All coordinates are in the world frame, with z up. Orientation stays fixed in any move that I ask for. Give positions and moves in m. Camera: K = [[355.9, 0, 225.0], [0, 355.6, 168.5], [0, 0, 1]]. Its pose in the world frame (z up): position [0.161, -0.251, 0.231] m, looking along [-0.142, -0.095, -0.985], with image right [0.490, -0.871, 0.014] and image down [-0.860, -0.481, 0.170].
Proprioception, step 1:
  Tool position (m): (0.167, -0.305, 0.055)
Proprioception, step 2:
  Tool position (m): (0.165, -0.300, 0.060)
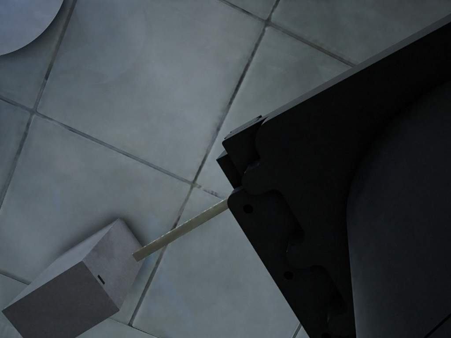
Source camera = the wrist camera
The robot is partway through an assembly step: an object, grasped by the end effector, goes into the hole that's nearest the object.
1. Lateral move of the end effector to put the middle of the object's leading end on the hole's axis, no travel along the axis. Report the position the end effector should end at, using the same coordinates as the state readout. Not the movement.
(0.165, -0.300, 0.062)
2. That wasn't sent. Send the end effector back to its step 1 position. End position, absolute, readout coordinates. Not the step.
(0.167, -0.305, 0.055)
